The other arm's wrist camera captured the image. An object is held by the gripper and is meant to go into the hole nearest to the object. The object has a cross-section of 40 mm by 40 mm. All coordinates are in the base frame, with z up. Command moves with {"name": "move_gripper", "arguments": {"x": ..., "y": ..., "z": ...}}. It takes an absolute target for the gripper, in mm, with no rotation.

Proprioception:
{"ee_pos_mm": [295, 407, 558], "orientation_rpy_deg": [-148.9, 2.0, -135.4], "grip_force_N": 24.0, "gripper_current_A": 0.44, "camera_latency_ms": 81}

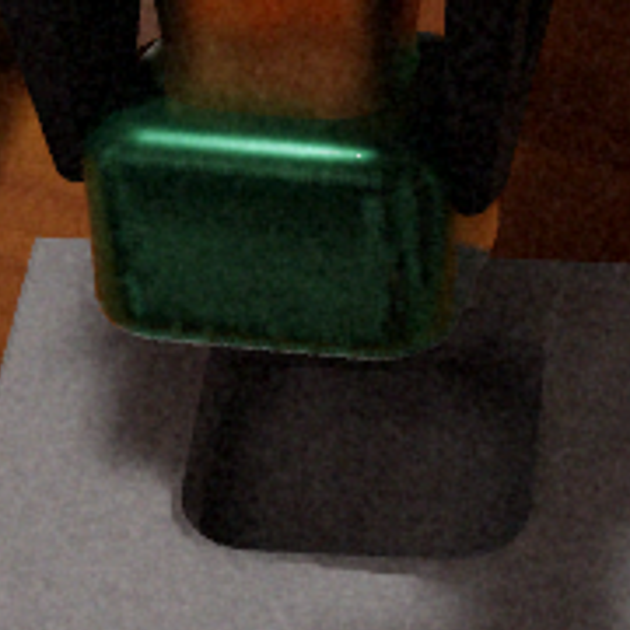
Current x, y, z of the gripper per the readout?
[295, 407, 558]
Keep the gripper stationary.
{"name": "move_gripper", "arguments": {"x": 295, "y": 407, "z": 558}}
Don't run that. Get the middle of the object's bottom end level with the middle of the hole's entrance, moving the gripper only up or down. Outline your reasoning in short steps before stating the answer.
Now at [295, 407, 558]
Move by [0, 0, -23]
x: 295 + 0 = 295
y: 407 + 0 = 407
z: 558 - 23 = 535
Answer: {"name": "move_gripper", "arguments": {"x": 295, "y": 407, "z": 535}}
